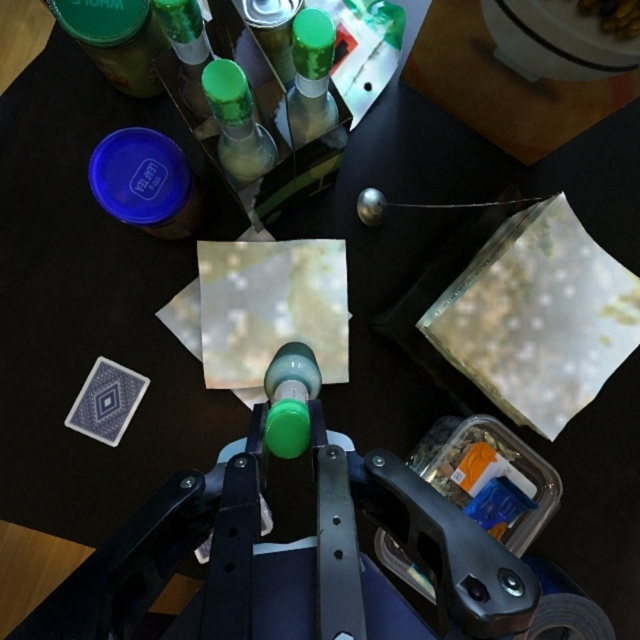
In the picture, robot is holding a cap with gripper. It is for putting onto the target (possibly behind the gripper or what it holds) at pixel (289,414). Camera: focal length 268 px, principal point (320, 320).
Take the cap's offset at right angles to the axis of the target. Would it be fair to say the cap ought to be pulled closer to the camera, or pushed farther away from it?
pulled
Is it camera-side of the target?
No.
